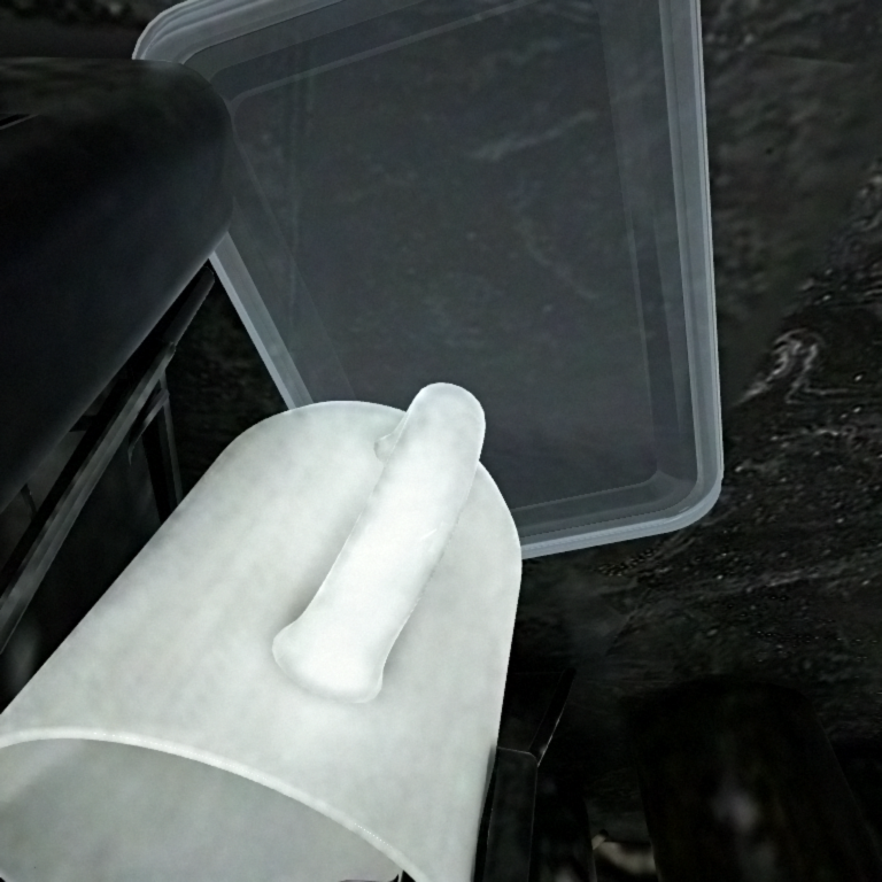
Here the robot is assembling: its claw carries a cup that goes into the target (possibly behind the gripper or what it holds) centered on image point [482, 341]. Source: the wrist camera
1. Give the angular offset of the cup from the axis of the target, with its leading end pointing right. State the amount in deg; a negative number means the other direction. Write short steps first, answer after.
Leading end at (373, 517)
50 mm back along its center line: (301, 684)
If it were straight, that would be at (352, 702)
The difference has a component of 50.4 px left
At about 5.19 px/mm, that's 50.4 / 5.19 = 9.7 mm
Its back end leans asin(9.7 / 50) = 11° that way, so its leading end points right
=> +11
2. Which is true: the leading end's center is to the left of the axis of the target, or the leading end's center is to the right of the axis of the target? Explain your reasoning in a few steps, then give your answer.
Leading end at (373, 517), target at (482, 341)
Gap along the axis ≈ 75.8 mm
Pushed straight in, it lands at (391, 353)
Its miss has a component of 91.3 px left
Scale that way ≈ 3.04 px/mm
Offset = 91.3 / 3.04 = 30.0 mm
=> left
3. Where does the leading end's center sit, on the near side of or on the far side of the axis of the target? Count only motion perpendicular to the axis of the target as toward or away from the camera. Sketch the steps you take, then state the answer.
Leading end at (373, 517), target at (482, 341)
Gap along the axis ≈ 75.8 mm
Pushed straight in, it lands at (391, 353)
Its miss has a component of 13.3 px to the far side
Scale that way ≈ 2.6 px/mm
Offset = 13.3 / 2.6 = 5.1 mm
=> far side
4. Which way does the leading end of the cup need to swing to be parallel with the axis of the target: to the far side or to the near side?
near side
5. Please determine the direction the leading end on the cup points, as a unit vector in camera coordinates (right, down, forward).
[0.20, -0.55, 0.81]
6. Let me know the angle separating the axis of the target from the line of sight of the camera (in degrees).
32 degrees
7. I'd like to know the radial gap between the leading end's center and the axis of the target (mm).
30.4 mm
